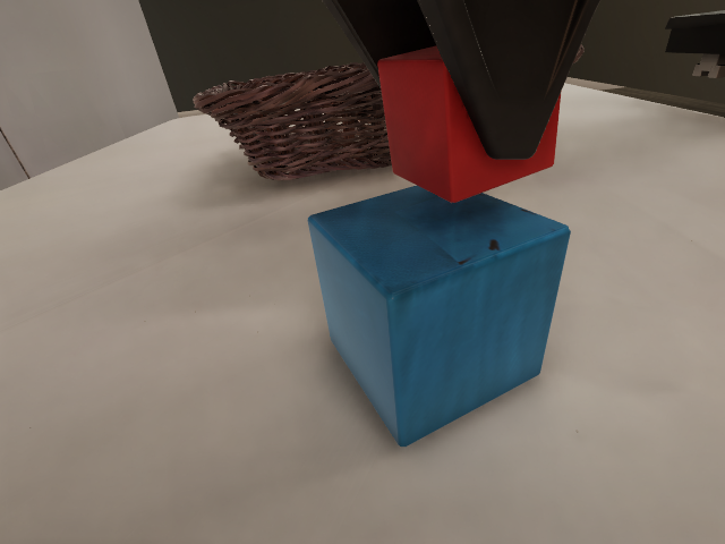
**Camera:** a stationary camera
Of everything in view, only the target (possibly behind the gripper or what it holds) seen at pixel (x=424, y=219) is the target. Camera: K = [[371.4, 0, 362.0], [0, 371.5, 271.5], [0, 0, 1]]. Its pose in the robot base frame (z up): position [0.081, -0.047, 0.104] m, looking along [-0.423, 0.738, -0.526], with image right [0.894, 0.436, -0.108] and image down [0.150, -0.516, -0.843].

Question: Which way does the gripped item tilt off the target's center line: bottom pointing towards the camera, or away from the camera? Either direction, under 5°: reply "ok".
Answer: ok

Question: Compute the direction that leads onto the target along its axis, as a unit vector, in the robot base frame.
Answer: [0.00, 0.00, -1.00]

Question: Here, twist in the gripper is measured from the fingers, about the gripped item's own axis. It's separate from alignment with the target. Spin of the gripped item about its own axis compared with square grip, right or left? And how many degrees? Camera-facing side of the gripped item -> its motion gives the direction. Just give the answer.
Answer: left, 0.8°

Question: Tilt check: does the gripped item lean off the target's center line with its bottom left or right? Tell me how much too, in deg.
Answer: right, 3.2°

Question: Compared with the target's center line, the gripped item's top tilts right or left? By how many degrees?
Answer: left, 3.2°

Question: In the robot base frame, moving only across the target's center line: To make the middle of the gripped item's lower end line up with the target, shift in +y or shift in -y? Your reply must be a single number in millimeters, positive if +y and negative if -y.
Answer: -11.3

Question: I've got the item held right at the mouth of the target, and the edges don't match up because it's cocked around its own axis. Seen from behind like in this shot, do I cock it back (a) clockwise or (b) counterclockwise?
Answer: b

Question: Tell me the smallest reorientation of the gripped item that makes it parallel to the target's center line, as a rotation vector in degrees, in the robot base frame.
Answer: [-3, 2, 0]

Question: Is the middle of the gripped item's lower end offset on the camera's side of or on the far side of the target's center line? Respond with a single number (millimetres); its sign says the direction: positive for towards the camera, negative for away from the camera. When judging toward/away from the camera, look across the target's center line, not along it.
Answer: -8.8

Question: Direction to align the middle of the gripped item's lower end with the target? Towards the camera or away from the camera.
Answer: towards
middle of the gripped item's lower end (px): [467, 170]
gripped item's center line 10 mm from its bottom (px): [466, 131]
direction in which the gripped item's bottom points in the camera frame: [0.17, 0.82, 0.55]
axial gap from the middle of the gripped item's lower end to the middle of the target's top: 9.7 mm
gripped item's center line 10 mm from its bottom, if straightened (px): [468, 131]
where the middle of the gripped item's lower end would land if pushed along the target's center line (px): [465, 205]
